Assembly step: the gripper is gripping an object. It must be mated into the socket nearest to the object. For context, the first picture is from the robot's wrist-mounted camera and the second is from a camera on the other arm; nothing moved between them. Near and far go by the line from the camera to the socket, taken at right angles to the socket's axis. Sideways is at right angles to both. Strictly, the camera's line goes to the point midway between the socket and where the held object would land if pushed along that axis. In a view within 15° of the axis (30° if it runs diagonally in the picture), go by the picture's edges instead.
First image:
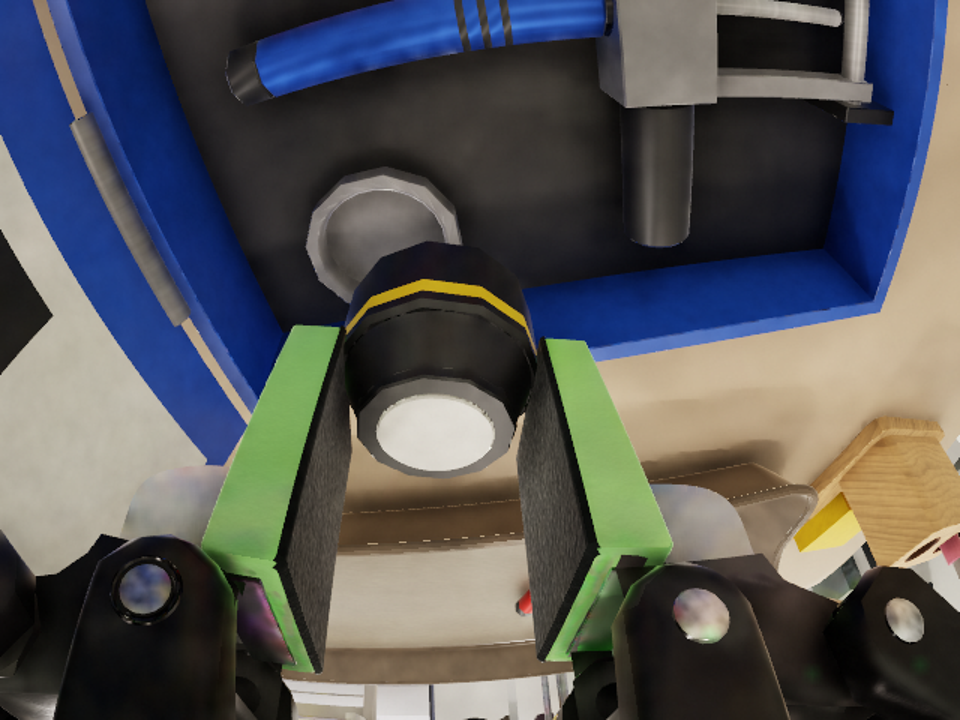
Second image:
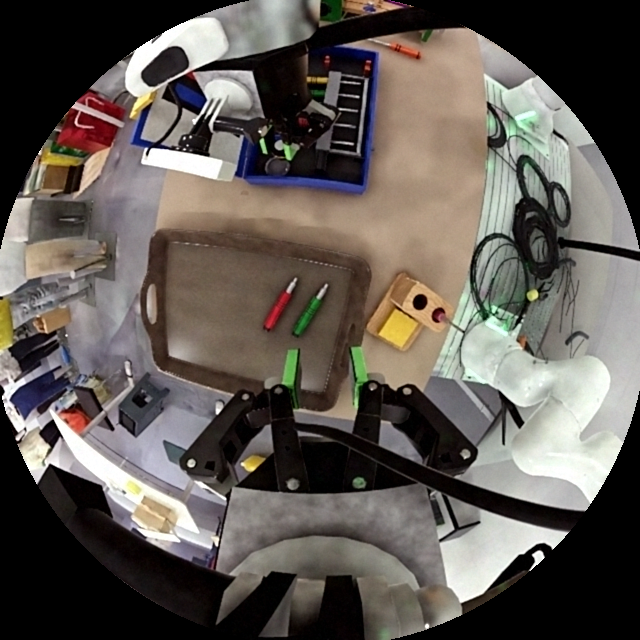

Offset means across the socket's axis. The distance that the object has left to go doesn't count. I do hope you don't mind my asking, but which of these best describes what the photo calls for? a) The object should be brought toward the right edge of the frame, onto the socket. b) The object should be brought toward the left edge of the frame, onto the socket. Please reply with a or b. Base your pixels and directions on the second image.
b
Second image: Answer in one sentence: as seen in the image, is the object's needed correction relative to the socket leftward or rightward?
Its needed correction is leftward.
